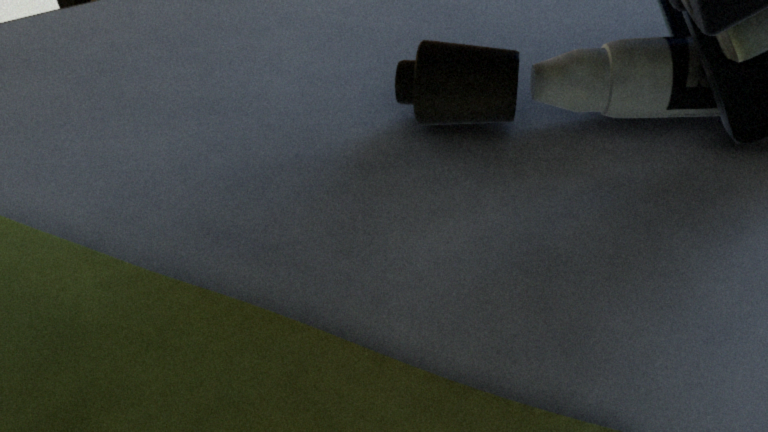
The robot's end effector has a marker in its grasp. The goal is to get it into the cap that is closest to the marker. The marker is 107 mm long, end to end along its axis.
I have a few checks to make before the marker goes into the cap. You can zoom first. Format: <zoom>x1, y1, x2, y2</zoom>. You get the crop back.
<zoom>440, 0, 740, 300</zoom>
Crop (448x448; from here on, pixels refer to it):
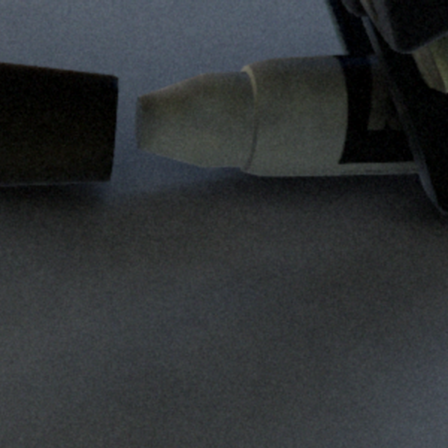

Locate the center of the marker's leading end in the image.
(138, 123)

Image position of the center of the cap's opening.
(114, 129)

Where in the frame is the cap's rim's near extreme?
(113, 129)

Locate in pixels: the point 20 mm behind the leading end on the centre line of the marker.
(270, 118)

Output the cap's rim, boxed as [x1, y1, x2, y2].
[110, 81, 118, 177]

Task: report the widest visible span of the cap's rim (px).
96

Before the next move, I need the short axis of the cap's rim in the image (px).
2

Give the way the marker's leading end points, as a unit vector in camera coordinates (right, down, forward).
[-1.00, 0.03, 0.07]

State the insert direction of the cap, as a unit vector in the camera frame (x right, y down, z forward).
[-0.98, -0.08, 0.20]

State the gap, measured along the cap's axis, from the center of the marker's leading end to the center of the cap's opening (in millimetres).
3.6

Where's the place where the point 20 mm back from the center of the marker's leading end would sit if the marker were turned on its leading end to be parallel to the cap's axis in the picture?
(273, 128)

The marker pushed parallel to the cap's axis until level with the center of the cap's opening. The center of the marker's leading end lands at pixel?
(115, 122)

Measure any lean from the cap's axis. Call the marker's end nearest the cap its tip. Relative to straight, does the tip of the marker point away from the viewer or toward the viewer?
toward

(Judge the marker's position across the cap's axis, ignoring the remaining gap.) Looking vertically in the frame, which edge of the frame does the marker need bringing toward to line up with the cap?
The bottom edge

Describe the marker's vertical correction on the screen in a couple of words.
Move it down

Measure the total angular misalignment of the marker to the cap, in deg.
9
